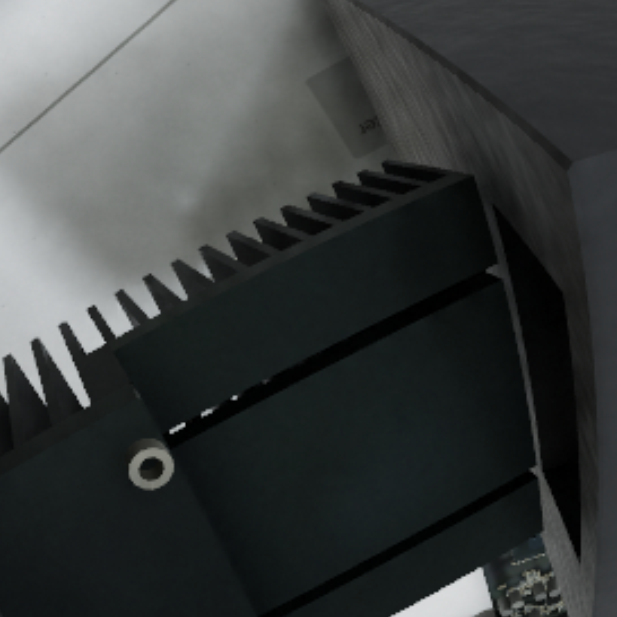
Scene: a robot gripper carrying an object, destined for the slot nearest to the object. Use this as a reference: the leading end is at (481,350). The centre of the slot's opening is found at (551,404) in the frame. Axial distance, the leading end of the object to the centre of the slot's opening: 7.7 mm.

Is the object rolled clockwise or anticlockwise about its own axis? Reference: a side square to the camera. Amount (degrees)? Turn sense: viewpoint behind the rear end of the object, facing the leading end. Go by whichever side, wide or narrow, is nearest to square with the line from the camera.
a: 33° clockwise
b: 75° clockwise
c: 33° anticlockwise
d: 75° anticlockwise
a
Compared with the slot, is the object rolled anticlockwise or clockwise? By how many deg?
13° anticlockwise
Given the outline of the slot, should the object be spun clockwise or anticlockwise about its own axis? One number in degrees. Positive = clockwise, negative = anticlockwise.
+13
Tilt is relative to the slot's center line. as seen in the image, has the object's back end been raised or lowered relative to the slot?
it's been lowered.
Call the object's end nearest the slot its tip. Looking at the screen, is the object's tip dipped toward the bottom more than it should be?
No
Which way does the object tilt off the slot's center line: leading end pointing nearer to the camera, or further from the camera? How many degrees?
18° further
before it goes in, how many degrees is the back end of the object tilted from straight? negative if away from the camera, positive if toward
+18°
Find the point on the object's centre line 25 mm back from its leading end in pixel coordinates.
(340,424)
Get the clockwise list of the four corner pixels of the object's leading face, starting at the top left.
(388,159), (473,174), (543,530), (477,470)
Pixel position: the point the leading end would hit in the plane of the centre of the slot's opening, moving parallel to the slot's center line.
(527,335)
